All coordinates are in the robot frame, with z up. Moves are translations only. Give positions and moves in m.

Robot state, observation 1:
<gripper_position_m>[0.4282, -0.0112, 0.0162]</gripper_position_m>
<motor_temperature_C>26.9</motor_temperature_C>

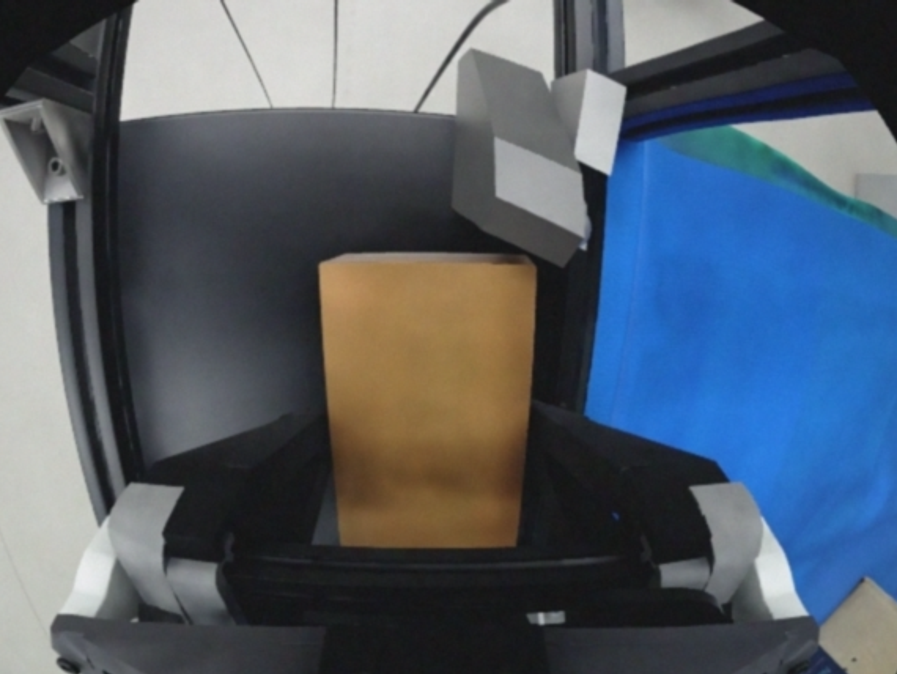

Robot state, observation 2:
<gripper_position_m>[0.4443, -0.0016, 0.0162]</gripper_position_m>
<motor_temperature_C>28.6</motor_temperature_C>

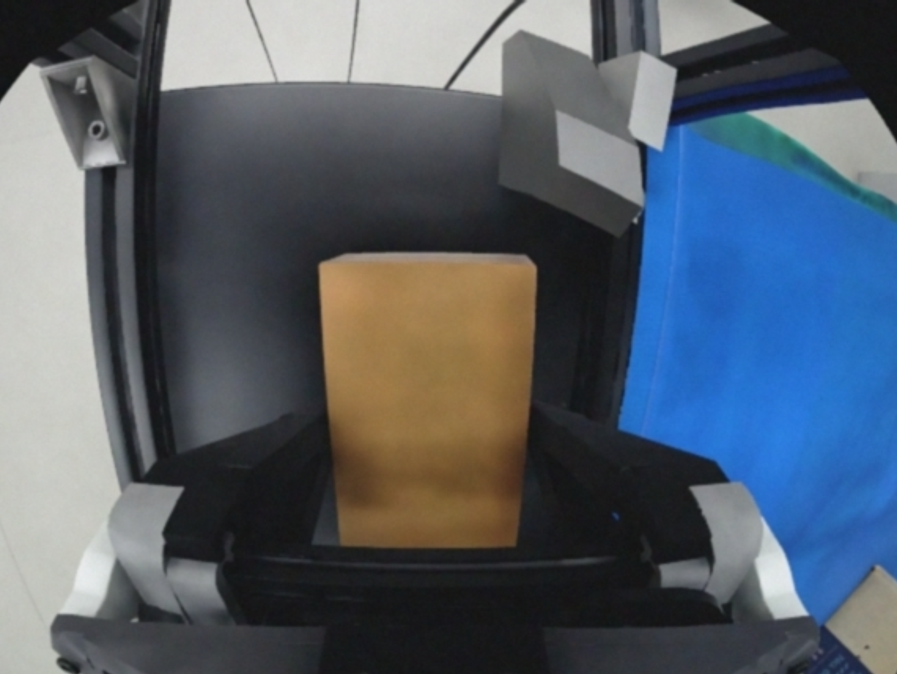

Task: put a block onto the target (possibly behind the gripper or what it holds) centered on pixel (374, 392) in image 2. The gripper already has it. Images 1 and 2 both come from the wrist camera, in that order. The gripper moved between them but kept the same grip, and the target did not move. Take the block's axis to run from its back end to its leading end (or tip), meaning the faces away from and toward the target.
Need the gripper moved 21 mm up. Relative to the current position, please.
[0.0000, 0.0000, 0.0210]
